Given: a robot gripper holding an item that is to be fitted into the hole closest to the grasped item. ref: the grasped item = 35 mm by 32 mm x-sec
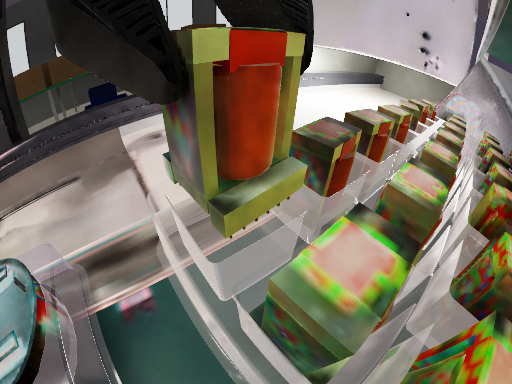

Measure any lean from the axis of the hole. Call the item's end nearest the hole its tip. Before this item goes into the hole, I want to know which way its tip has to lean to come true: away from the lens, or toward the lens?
Toward the lens

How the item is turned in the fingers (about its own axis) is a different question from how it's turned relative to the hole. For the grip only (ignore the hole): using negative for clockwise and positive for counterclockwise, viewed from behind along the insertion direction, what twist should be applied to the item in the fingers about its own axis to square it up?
-5°

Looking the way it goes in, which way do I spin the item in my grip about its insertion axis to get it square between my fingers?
Clockwise

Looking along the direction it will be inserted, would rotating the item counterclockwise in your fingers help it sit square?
No

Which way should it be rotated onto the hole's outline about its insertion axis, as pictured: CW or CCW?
CW
